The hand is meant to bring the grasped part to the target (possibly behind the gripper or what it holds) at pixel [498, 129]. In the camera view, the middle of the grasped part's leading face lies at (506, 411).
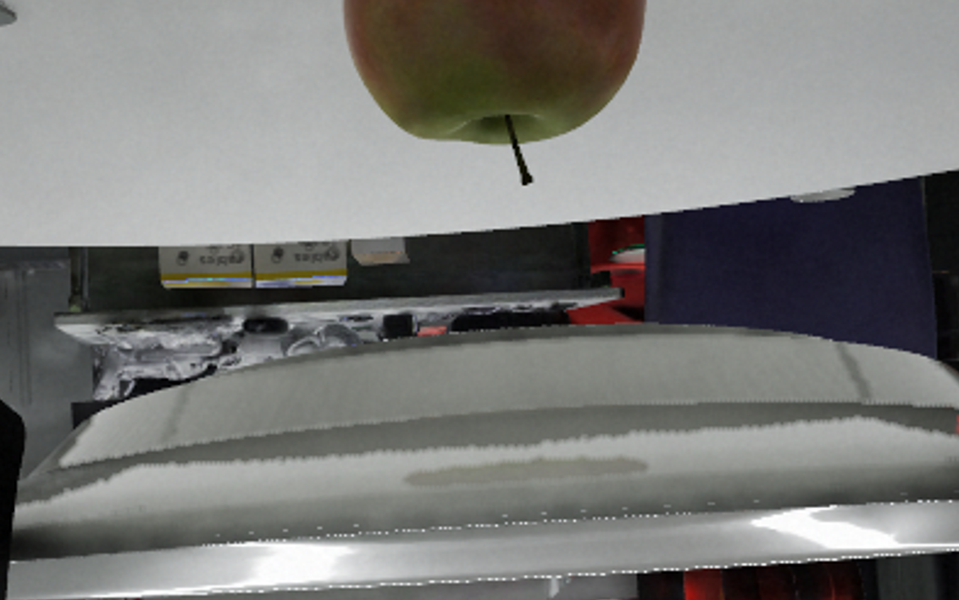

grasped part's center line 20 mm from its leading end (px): (513, 511)
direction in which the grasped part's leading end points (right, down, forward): [-0.05, -0.97, 0.24]
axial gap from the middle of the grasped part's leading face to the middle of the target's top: 6.2 cm
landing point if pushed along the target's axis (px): (484, 105)
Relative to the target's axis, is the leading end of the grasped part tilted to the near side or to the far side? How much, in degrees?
far side, 12°
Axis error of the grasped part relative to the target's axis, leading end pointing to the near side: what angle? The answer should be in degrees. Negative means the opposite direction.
-12
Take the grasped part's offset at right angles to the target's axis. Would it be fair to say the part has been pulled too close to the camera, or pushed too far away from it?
pulled
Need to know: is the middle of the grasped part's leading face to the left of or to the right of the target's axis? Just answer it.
left
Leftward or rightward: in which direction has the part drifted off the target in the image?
Leftward
